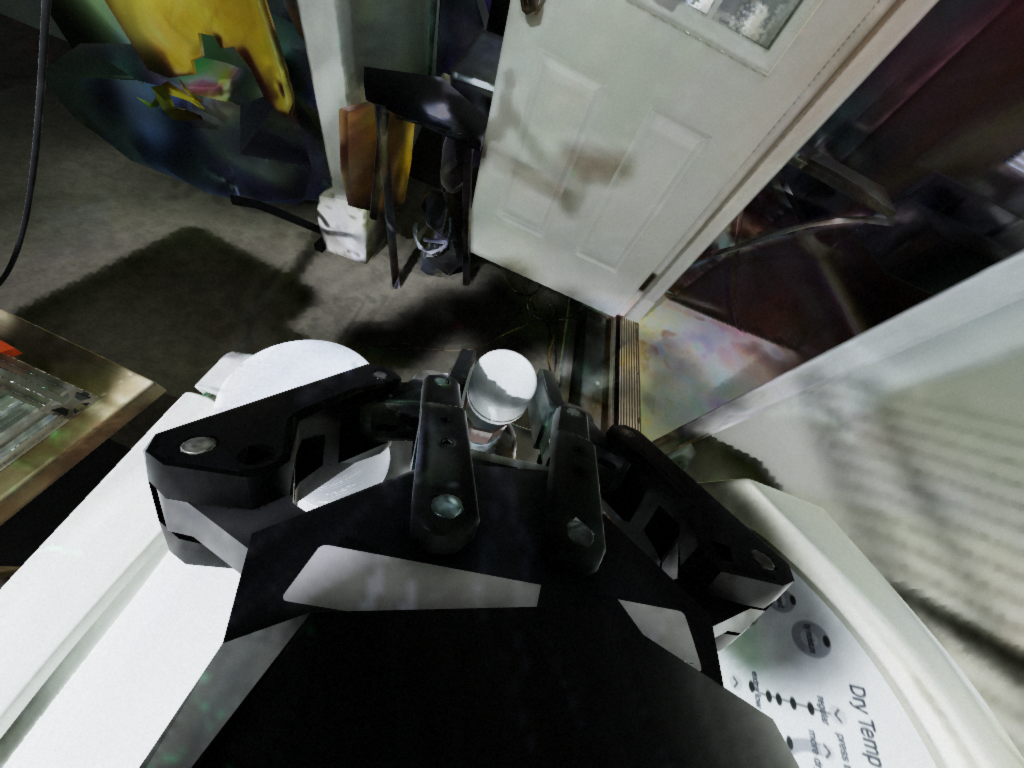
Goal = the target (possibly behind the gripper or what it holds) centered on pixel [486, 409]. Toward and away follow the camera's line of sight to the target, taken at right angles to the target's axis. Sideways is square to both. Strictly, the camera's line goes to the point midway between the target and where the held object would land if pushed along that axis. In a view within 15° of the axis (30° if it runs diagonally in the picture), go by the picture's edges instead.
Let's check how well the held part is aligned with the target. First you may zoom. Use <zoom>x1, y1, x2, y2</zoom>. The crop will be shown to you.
<zoom>430, 350, 530, 450</zoom>
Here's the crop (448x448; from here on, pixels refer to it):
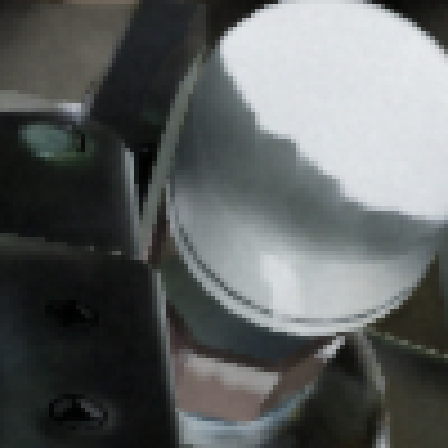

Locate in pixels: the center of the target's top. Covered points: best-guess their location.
(254, 266)

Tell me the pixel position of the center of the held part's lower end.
(305, 202)

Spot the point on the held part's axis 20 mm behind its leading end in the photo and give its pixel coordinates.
(344, 123)

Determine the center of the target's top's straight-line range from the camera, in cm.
16.4 cm

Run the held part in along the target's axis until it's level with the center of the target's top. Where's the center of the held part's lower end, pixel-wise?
(292, 227)

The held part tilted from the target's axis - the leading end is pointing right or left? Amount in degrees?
right, 1 degree

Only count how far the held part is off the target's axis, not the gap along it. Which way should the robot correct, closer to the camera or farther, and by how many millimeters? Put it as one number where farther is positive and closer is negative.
-6.6 mm

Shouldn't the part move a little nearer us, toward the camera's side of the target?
Yes

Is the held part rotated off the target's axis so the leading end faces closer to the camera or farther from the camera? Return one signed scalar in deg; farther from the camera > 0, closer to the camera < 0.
5

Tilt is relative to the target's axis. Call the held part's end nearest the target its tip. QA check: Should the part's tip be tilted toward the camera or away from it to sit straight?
The tip should be tilted 5° toward the camera.

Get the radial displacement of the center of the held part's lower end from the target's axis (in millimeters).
6.9 mm
